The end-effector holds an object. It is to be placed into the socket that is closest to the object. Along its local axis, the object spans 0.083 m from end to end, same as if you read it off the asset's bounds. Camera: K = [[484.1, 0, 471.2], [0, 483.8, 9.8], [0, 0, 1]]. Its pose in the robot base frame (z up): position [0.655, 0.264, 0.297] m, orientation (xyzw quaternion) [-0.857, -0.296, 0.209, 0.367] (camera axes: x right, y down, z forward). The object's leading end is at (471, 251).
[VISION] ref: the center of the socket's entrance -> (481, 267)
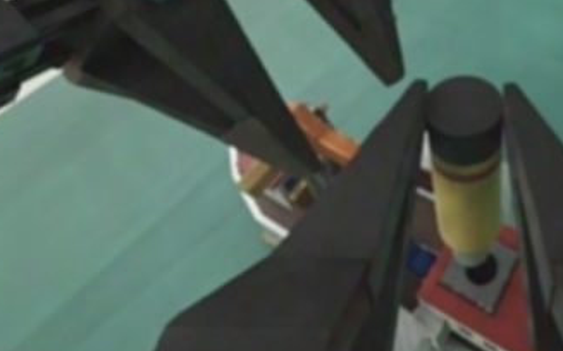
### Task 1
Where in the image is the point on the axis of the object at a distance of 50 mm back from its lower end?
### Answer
(467, 173)

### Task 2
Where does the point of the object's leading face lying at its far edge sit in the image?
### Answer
(466, 235)

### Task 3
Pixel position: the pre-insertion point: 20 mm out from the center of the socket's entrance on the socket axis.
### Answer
(474, 247)

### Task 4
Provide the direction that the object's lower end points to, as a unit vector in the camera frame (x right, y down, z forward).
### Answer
[0.03, 0.79, 0.61]

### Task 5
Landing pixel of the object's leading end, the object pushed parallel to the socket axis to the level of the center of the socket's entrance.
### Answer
(482, 284)

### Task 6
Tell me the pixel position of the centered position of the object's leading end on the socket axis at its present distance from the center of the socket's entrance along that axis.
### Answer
(470, 232)

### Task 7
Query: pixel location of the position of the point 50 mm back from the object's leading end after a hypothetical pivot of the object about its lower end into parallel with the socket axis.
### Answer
(448, 181)

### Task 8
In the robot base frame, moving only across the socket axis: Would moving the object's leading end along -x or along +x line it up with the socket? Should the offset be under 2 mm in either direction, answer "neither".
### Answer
-x

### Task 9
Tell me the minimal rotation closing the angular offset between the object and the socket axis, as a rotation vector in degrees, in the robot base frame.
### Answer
[7, -3, 0]

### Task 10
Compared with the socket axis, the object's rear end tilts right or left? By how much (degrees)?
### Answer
Right, 7°

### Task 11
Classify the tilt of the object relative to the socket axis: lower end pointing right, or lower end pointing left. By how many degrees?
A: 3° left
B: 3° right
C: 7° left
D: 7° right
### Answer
C

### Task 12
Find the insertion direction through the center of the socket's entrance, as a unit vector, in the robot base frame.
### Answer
[0.00, 0.00, -1.00]

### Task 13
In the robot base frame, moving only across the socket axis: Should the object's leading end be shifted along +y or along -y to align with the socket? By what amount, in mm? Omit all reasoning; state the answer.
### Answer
+y, 5.0 mm

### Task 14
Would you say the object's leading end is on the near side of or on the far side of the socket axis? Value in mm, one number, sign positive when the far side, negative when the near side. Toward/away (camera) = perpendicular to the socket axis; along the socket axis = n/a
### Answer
-6.8

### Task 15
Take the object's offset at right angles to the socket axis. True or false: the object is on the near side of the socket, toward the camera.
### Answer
True
